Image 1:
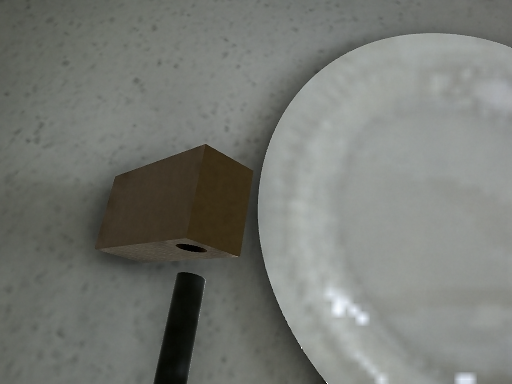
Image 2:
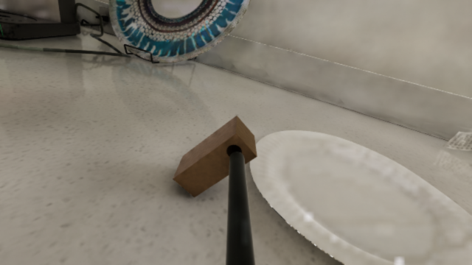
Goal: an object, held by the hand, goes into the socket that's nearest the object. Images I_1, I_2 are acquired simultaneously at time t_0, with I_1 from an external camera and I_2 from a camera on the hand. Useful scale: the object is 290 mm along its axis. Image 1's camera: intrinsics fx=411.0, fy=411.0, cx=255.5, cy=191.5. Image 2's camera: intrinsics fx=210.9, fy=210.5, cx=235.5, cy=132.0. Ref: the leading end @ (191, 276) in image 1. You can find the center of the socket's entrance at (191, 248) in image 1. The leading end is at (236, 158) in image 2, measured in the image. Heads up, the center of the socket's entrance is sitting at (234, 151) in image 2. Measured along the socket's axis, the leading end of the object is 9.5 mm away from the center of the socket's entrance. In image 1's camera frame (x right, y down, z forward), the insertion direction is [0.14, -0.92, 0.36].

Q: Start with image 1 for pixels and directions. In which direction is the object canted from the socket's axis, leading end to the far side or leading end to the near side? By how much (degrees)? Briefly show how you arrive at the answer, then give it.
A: If it were straight, the object would be seen about 82° from end-on
It's seen about 75° from end-on
Its back end leans 82 - 75 = 7° to the near side, so its leading end points to the far side
Answer: 7 degrees to the far side
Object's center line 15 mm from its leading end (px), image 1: (181, 321)
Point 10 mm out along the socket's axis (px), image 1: (185, 277)
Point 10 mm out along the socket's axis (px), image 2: (233, 159)
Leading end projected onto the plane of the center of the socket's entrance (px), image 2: (237, 150)
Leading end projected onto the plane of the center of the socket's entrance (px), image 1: (196, 248)
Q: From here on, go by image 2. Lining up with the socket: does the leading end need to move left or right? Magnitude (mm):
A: 2.1 mm left
